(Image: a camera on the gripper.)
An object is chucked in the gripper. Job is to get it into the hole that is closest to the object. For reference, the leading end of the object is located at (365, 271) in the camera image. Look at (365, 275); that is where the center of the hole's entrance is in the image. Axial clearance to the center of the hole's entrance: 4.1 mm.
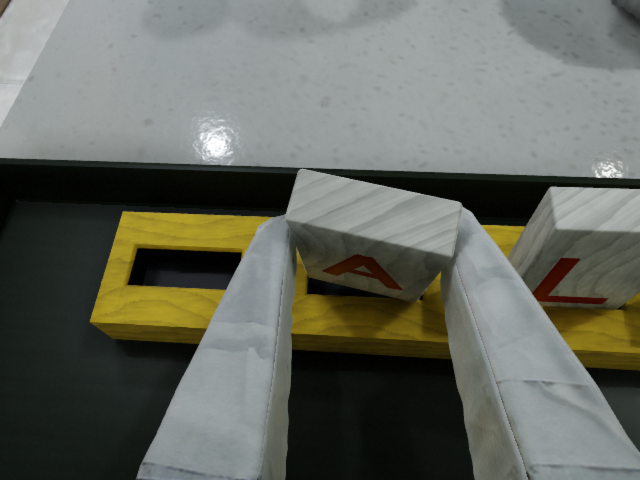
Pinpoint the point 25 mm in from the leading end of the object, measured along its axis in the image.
(368, 250)
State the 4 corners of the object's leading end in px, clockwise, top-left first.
(316, 240), (424, 265), (416, 303), (306, 277)
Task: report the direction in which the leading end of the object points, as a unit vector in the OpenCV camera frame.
[0.06, 0.27, 0.96]
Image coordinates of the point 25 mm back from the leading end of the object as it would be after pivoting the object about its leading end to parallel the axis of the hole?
(367, 231)
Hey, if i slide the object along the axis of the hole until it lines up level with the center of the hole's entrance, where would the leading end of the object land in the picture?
(365, 276)
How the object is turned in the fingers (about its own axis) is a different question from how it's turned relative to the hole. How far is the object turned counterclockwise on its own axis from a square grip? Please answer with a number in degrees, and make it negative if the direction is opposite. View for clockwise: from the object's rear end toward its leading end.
-14
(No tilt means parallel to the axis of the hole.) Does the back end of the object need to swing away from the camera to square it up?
Yes
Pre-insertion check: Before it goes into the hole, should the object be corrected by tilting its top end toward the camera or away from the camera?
Its top end should be tilted 12° away from the camera.
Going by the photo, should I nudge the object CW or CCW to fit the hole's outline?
Nudge it 10° CCW.
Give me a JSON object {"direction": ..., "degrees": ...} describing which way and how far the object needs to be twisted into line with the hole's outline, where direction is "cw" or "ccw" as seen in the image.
{"direction": "ccw", "degrees": 10}
